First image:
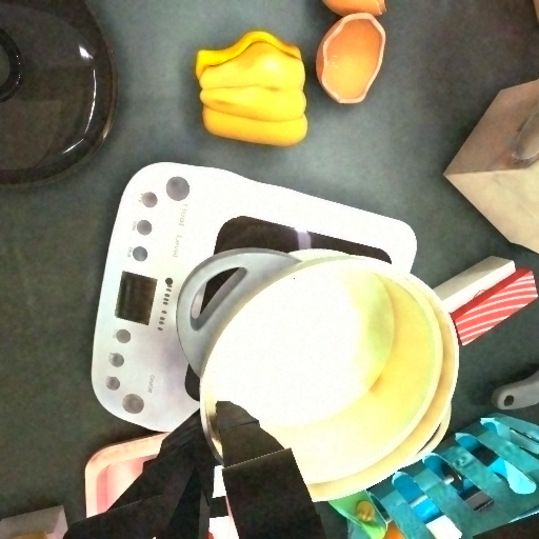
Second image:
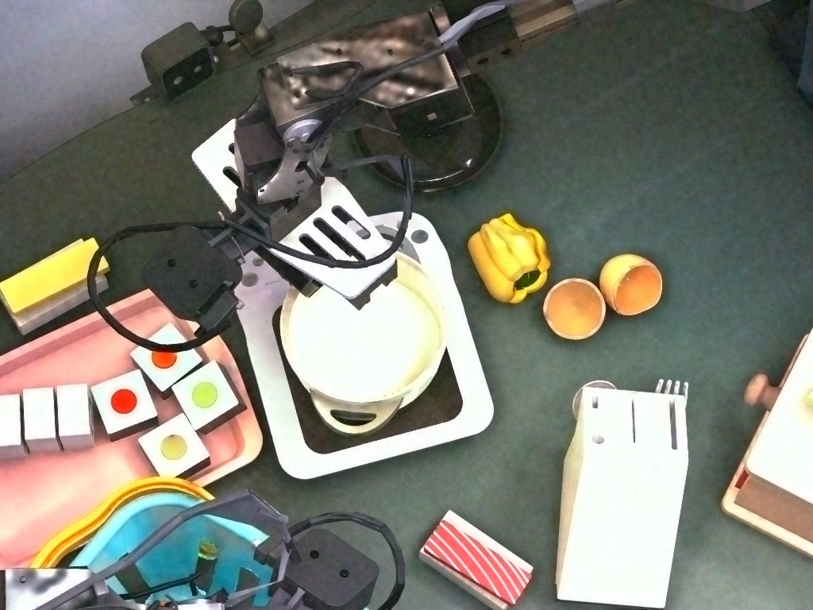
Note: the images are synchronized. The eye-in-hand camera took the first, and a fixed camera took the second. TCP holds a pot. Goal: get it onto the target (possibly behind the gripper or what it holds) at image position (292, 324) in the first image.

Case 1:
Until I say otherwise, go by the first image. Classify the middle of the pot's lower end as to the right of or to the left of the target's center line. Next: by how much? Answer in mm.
left, 0.9 mm

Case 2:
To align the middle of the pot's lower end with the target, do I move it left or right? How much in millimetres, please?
right, 0.9 mm

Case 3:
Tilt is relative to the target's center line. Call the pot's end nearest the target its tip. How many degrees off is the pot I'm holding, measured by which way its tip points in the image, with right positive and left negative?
4°

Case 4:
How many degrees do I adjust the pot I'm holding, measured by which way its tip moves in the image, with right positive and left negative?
-4°

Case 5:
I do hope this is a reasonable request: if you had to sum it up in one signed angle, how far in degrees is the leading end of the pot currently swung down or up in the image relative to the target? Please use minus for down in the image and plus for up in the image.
+2°

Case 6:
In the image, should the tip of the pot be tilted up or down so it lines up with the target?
down

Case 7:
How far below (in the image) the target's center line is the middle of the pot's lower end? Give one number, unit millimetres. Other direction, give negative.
-0.9
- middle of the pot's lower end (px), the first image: [300, 333]
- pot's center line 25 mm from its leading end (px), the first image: [314, 355]
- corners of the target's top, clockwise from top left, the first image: [202, 163], [426, 225], [356, 439], [146, 432]
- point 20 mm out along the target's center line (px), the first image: [304, 338]
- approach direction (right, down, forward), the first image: [-0.27, -0.23, 0.93]
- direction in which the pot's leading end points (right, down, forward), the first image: [-0.21, -0.26, 0.94]
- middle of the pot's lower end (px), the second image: [367, 352]
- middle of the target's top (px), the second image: [366, 360]
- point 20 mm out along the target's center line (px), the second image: [366, 351]
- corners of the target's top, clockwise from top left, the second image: [232, 295], [443, 240], [502, 427], [285, 485]
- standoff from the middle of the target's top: 15.6 mm
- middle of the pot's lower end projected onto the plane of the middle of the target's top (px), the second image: [366, 359]
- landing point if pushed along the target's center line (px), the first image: [291, 323]

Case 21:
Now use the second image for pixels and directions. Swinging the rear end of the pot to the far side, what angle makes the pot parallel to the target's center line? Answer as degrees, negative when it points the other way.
-2

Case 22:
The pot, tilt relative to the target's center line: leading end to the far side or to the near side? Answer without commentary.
near side
